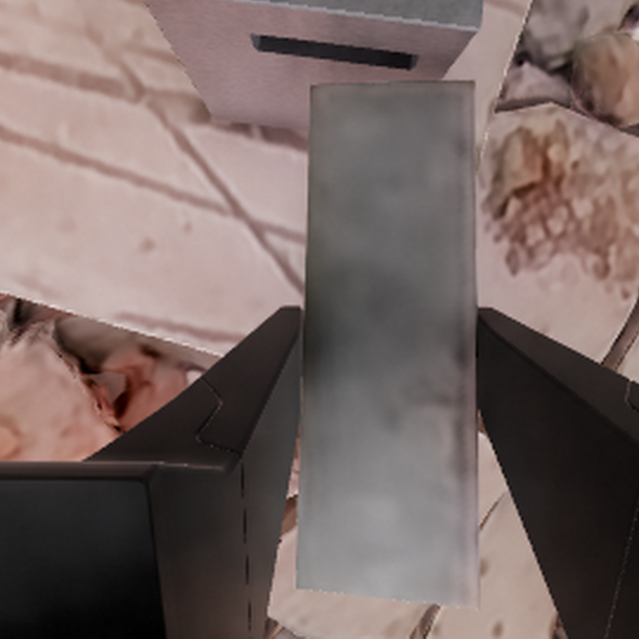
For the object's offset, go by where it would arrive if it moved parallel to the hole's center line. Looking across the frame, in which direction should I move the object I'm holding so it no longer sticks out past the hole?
To the left.
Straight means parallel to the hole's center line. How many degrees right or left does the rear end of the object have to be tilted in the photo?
6° left.
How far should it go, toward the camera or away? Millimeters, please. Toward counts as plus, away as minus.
+2.8 mm
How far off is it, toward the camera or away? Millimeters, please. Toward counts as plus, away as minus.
-2.8 mm
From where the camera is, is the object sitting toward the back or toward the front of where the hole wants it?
back
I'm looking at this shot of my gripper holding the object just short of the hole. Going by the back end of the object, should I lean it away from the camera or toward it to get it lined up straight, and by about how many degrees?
Toward the camera, 6°
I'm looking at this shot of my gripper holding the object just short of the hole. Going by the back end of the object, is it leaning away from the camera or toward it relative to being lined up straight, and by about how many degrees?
Away from the camera, 6°
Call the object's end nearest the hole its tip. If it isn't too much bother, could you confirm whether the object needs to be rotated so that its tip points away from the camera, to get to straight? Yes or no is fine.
Yes
